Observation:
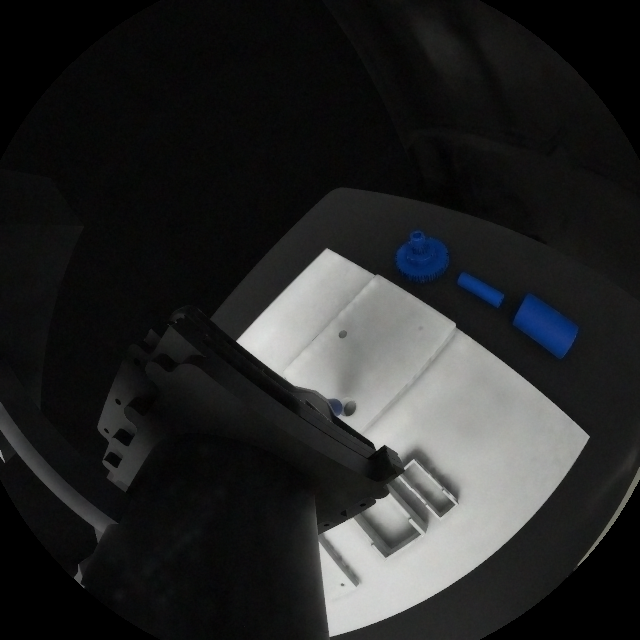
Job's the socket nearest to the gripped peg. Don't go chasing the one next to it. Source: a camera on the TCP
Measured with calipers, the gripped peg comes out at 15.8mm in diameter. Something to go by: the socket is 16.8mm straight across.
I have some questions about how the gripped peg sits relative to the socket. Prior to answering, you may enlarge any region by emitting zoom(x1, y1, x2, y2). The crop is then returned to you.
zoom(290, 350, 390, 450)
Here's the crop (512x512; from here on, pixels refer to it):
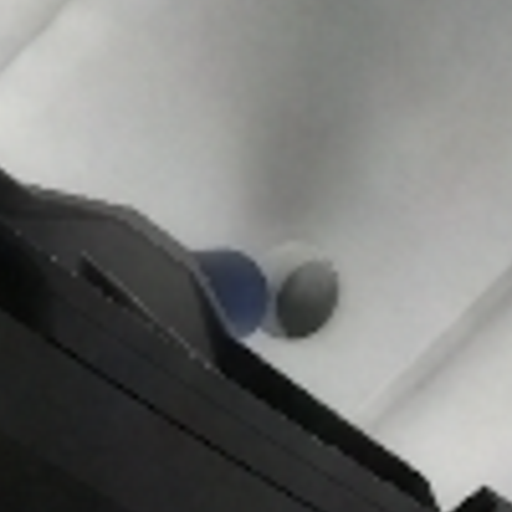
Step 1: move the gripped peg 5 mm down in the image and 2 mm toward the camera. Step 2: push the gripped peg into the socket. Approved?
Not yet. That move goes the wrong way. Swing the gripped peg's tail end 12° up in the image and 7° away from the camera, pivoting on its leading end. Move the gripped peg 5 mm up in the image and 2 mm toward the camera. Then slide it straight in.
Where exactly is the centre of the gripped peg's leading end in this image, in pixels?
[223, 296]
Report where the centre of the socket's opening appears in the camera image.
[292, 291]
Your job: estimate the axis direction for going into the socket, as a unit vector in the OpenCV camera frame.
[0.46, 0.47, 0.75]
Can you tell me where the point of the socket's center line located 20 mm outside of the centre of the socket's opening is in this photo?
[245, 270]
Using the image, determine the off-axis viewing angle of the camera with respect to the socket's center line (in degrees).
24°
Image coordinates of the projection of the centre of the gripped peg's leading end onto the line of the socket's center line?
[246, 271]
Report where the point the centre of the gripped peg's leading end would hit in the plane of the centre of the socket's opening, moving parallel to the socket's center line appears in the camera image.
[271, 314]
